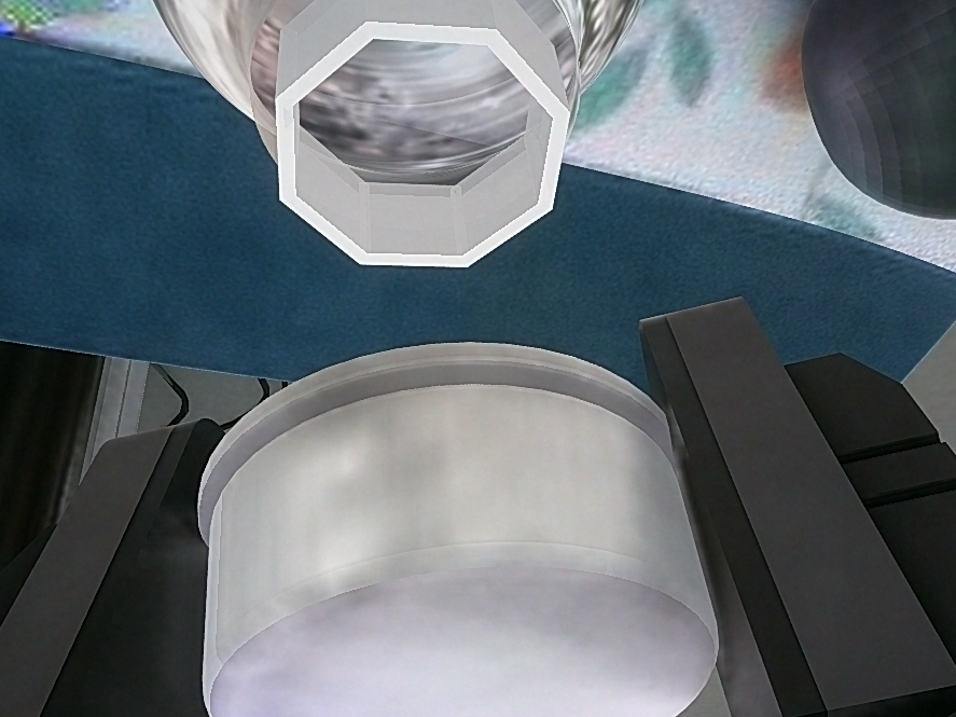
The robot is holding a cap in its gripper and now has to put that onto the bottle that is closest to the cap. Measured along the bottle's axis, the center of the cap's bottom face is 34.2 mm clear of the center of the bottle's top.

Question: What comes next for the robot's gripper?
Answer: Swing the cap's rear end 3° to the near side, pivoting on its leading end. Move the cap 3.0 mm to the near side. Then slide it straight on.
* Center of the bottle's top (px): (422, 157)
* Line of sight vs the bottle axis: 35°
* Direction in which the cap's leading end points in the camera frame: [-0.11, -0.77, 0.62]
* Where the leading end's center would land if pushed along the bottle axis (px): (419, 187)
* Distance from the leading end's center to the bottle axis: 3.0 mm
